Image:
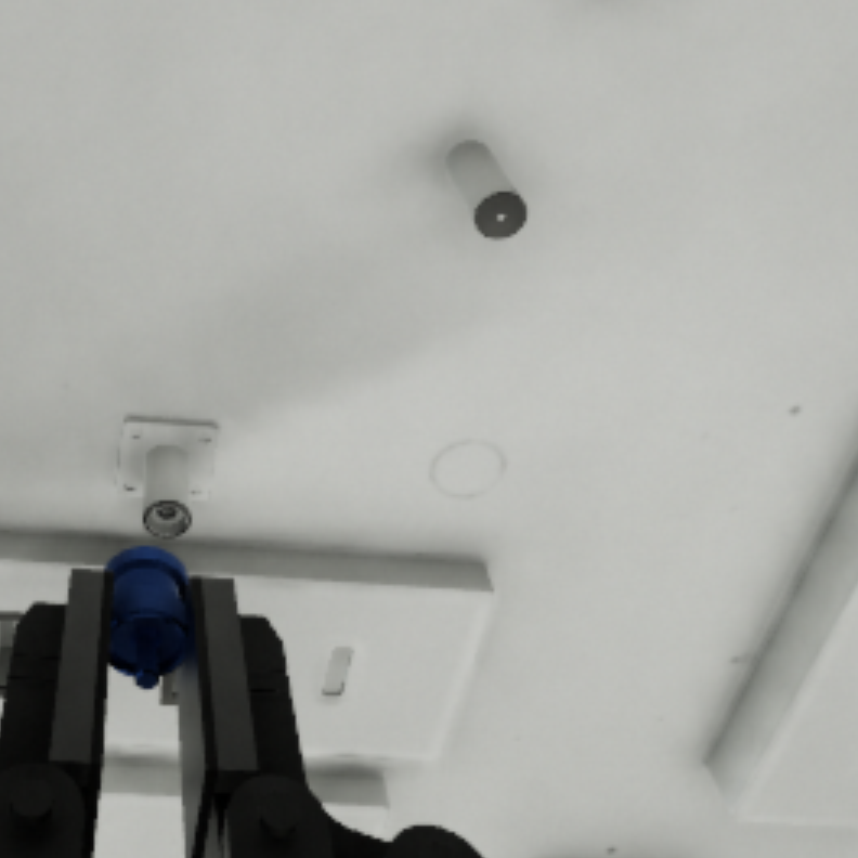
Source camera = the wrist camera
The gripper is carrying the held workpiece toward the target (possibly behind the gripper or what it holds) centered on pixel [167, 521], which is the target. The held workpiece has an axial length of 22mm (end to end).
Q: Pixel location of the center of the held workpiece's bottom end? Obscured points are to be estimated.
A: (144, 580)
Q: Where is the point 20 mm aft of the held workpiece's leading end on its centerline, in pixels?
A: (145, 669)
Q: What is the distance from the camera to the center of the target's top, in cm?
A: 19.4 cm
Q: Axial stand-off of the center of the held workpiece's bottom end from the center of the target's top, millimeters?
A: 10.4 mm
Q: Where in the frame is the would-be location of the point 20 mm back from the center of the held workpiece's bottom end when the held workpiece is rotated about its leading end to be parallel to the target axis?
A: (143, 681)
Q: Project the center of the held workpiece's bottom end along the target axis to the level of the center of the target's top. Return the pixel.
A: (145, 535)
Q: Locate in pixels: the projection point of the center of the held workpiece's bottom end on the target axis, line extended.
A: (167, 565)
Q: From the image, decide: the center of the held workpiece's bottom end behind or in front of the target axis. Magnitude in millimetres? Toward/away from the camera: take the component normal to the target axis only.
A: Behind, 3.2 mm
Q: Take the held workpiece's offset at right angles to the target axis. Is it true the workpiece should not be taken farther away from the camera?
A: Yes
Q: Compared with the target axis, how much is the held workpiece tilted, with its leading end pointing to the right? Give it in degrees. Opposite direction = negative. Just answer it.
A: -1
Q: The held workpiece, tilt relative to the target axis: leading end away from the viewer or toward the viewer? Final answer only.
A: Away
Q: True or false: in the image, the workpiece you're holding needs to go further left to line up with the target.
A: False
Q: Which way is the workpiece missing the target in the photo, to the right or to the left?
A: It's missing it to the left.
